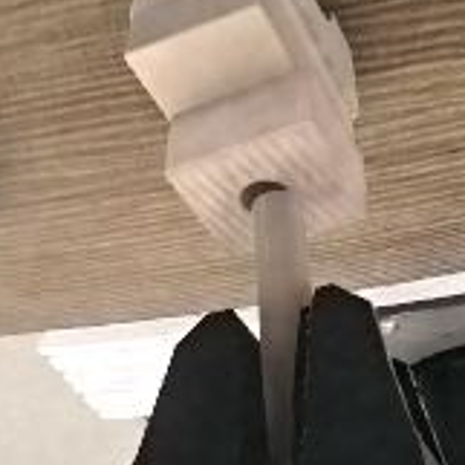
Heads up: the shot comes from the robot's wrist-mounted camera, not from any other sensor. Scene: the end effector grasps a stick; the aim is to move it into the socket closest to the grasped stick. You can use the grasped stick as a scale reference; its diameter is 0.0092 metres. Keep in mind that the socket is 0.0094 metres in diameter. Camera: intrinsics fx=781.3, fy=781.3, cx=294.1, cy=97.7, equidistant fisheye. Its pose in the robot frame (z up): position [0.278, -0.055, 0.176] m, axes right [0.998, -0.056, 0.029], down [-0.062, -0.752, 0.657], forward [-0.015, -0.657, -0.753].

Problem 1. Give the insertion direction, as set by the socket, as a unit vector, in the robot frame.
[0.00, 0.00, -1.00]

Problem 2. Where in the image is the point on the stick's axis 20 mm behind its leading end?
(285,302)

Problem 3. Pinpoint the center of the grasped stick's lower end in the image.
(277,204)

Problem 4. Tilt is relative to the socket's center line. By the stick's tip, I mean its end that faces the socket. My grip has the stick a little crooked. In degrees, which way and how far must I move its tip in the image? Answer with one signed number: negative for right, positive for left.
-3°

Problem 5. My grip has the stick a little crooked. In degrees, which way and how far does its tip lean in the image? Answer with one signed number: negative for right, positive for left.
3°

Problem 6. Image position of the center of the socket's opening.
(265,199)

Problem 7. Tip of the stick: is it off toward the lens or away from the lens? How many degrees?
Toward the lens, 7°

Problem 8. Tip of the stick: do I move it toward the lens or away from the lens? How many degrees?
Away from the lens, 7°

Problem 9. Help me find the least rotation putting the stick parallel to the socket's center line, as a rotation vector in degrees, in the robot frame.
[-7, -2, 0]

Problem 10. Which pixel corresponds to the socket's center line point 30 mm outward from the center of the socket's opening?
(266,333)

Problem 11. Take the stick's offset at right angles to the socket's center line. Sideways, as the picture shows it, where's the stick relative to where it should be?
Too far right

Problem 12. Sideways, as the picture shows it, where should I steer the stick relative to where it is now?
Further left

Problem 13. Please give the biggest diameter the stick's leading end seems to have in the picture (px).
51

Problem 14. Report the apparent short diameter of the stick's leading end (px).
29

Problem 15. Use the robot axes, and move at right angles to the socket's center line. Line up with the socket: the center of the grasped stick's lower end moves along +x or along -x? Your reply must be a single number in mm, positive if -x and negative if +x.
2.6

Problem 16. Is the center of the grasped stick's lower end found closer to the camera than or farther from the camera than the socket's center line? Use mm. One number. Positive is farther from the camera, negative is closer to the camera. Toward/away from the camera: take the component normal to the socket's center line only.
-5.6

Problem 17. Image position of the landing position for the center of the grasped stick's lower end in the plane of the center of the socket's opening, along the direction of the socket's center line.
(277,179)

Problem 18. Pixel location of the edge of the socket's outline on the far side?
(265,215)

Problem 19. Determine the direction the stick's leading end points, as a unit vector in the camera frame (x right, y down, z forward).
[-0.08, -0.74, 0.67]

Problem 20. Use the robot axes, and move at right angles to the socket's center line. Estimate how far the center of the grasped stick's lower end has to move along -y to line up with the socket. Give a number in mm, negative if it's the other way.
5.5
